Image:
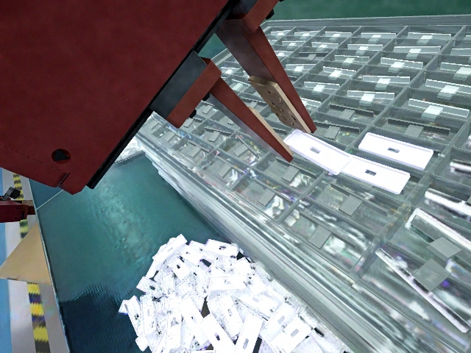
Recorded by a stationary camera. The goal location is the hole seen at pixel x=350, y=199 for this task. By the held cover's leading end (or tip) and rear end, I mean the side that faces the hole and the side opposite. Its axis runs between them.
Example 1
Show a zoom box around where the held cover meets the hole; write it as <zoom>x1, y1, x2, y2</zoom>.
<zoom>200, 50, 450, 300</zoom>
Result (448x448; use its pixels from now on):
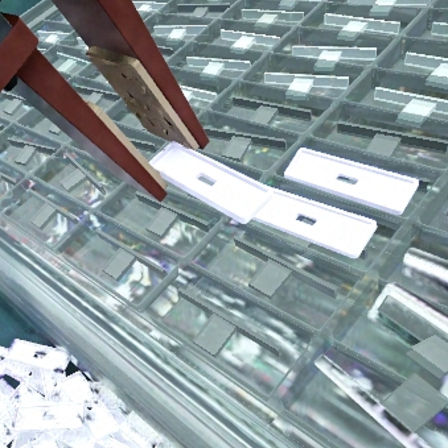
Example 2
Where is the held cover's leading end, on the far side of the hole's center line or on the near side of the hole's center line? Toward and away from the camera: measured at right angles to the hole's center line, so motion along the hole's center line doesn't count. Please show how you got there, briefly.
Leading end at (206, 182), hole at (269, 267)
Gap along the axis ≈ 24.5 mm
Pushed straight in, it lands at (214, 237)
Its miss has a component of 33.1 px to the far side
Scale that way ≈ 2.53 px/mm
Offset = 33.1 / 2.53 = 13.1 mm
So: Far side
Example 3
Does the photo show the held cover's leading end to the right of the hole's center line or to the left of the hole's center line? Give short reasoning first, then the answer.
Leading end at (206, 182), hole at (269, 267)
Gap along the axis ≈ 24.5 mm
Pushed straight in, it lands at (214, 237)
Its miss has a component of 51.8 px left
Scale that way ≈ 3.45 px/mm
Offset = 51.8 / 3.45 = 15.0 mm
So: Left
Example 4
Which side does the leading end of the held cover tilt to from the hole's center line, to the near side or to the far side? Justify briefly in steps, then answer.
If it were straight, the held cover would be seen about 47° from end-on
It's seen about 42° from end-on
Its rear end leans 47 - 42 = 5° to the near side, so its leading end points to the far side
So: Far side
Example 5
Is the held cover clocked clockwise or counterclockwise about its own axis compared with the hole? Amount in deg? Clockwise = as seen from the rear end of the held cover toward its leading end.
Clockwise, 5°
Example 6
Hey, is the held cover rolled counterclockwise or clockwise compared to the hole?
Clockwise
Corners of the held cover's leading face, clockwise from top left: (148, 170), (174, 146), (275, 197), (244, 226)
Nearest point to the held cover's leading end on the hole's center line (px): (268, 210)
